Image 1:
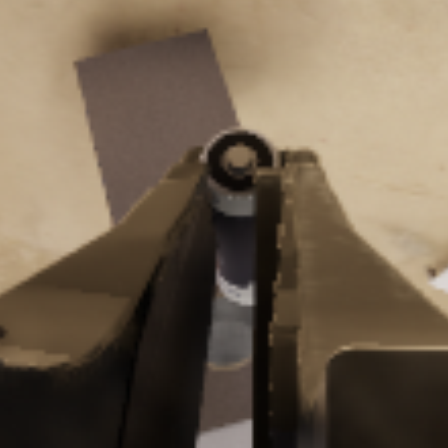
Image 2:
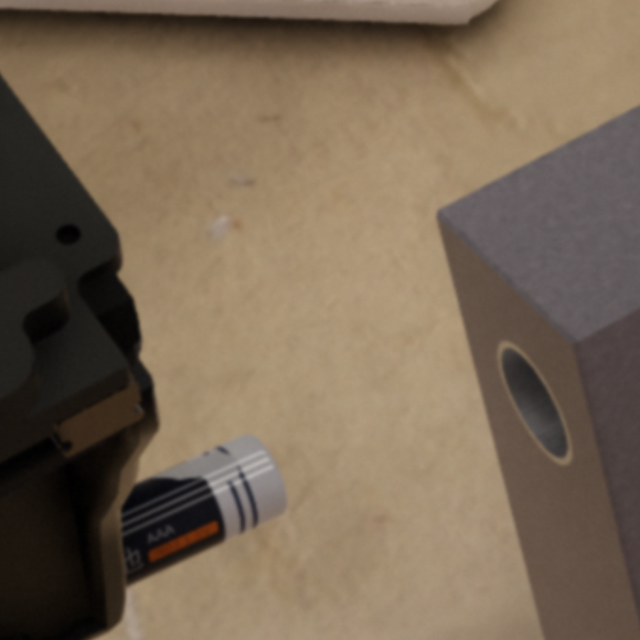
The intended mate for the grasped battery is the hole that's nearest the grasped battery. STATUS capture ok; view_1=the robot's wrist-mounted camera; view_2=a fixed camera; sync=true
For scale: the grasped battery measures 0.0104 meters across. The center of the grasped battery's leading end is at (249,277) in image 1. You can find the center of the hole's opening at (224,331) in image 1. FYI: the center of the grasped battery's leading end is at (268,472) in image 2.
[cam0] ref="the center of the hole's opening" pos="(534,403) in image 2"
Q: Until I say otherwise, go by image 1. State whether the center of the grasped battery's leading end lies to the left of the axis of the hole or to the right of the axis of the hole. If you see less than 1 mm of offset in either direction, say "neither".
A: Right
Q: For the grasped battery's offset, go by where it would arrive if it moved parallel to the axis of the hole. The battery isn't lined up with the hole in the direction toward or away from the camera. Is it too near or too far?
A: Too near
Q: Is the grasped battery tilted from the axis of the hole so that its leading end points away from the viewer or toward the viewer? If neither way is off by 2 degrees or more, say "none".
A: Away
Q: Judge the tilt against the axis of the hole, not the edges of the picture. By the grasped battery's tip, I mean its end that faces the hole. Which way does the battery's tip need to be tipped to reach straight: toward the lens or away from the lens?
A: Toward the lens, by 5.3°.
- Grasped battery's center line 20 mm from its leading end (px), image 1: (245,229)
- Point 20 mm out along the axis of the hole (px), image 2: (389,480)
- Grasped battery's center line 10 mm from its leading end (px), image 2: (192,507)
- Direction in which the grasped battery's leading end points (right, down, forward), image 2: [0.85, -0.38, 0.35]
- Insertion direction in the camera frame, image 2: [0.85, -0.44, 0.29]
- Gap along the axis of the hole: 32 mm
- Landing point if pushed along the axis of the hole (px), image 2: (505,346)
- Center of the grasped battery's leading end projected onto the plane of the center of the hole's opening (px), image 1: (255,350)
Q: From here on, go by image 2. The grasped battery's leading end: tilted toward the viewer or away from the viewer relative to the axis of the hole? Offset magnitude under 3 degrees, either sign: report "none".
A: Away
